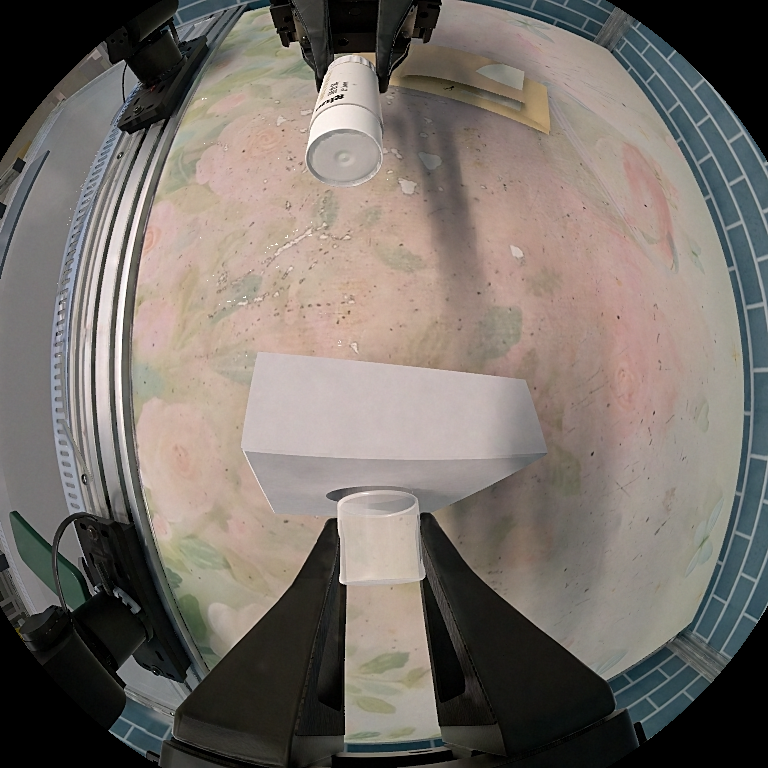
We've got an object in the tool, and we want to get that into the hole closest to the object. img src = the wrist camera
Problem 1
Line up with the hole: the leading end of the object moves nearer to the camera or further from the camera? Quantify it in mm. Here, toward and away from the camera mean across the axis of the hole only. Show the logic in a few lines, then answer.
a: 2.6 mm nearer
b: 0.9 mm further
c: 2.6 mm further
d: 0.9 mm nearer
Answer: Leading end at [377, 504], hole at [369, 495]
Gap along the axis ≈ 3.5 mm
Pushed straight in, it lands at [377, 493]
Its miss has a component of 1.6 px nearer to the camera
Scale that way ≈ 0.62 px/mm
Offset = 1.6 / 0.62 = 2.6 mm
Answer: c

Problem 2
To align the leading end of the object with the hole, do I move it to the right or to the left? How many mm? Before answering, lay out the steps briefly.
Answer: Leading end at [377, 504], hole at [369, 495]
Gap along the axis ≈ 3.5 mm
Pushed straight in, it lands at [377, 493]
Its miss has a component of 8.0 px to the right
Scale that way ≈ 3.08 px/mm
Offset = 8.0 / 3.08 = 2.6 mm
Answer: 2.6 mm left

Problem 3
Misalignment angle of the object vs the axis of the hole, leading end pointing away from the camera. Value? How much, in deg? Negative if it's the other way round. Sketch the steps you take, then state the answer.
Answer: If it were straight, the object would be seen about 80° from end-on
It's seen about 71° from end-on
Its tail end leans 80 - 71 = 9° nearer to the camera, so its leading end points further from the camera
Answer: 9

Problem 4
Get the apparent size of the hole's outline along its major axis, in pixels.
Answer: 87

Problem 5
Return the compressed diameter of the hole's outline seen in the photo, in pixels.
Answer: 18

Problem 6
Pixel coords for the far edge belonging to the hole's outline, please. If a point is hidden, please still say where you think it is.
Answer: [370, 503]

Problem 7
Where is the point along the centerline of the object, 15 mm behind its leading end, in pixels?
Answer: [380, 549]

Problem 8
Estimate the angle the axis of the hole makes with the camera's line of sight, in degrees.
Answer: 78

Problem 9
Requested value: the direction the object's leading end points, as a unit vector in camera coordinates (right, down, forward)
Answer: [-0.06, -0.75, 0.66]

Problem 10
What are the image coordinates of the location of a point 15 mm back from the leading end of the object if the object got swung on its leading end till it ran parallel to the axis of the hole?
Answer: [380, 550]
